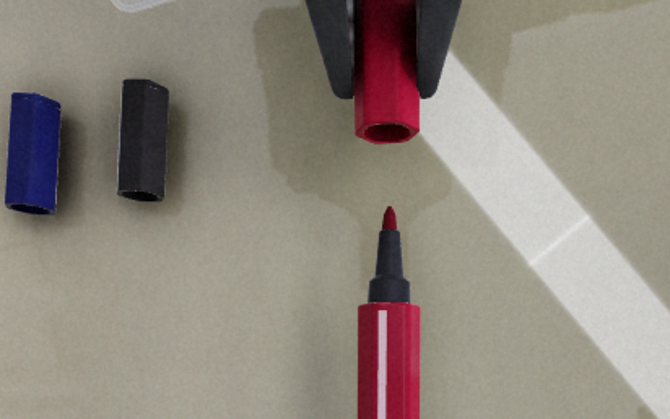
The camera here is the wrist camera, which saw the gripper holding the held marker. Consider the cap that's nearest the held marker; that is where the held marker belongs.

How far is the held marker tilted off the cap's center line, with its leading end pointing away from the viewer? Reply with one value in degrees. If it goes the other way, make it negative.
+0.5

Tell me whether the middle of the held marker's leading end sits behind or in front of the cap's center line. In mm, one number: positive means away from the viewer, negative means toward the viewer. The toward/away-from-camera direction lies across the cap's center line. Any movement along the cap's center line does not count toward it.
0

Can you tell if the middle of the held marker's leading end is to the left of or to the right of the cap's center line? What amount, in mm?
0 mm
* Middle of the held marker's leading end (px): [389, 205]
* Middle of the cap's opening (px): [387, 133]
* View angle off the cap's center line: 68.9 degrees
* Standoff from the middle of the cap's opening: 13 mm
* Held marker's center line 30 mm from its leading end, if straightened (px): [391, 376]
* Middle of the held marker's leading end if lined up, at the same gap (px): [388, 206]
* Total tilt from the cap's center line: 1.1 degrees
